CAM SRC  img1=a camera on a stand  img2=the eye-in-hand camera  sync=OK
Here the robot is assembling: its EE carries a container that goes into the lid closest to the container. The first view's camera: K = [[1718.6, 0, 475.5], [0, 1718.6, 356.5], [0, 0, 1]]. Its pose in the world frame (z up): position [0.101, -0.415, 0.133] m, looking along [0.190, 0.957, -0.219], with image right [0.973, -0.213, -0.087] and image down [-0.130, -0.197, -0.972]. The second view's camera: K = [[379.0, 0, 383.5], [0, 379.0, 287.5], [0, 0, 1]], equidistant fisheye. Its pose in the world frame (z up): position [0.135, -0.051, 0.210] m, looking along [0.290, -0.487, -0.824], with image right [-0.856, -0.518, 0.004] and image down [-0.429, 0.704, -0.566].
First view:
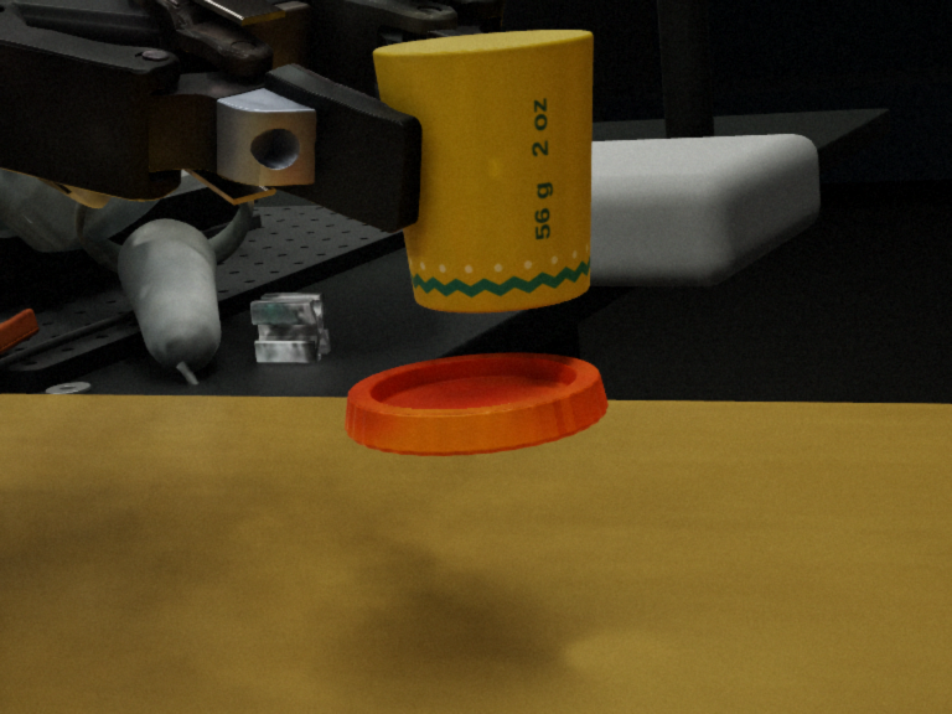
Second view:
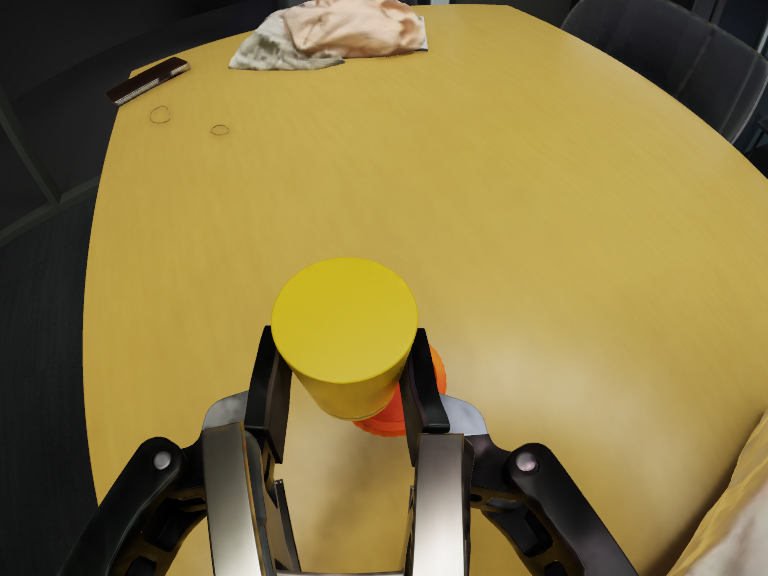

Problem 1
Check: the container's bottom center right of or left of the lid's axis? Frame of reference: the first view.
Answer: Right
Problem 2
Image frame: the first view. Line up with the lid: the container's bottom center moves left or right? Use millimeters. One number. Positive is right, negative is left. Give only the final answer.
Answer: -7
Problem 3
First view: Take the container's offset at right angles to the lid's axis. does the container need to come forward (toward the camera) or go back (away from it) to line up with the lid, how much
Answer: forward, 15 mm
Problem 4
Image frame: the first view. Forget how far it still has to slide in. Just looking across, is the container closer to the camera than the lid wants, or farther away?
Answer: farther away
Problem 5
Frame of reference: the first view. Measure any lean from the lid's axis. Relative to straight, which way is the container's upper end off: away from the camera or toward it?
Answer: Its upper end is off toward the camera.
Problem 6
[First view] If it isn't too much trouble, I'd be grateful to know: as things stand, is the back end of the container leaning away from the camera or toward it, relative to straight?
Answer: Toward
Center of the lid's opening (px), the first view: (473, 381)
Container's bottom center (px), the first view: (502, 293)
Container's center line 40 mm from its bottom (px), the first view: (486, 88)
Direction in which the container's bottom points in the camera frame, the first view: [0.08, 0.97, 0.25]
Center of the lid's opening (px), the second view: (391, 377)
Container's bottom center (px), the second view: (352, 379)
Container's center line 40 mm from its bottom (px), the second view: (345, 329)
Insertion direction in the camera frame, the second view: [0.00, 0.57, 0.82]
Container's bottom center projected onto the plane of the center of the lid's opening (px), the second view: (354, 390)
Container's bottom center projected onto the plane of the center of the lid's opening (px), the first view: (508, 360)
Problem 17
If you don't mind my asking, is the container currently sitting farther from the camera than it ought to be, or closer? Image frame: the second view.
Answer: closer
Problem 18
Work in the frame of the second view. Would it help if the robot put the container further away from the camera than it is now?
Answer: Yes
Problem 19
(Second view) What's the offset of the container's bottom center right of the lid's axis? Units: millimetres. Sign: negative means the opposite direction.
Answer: -16
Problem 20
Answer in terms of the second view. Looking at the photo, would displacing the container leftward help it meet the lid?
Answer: No
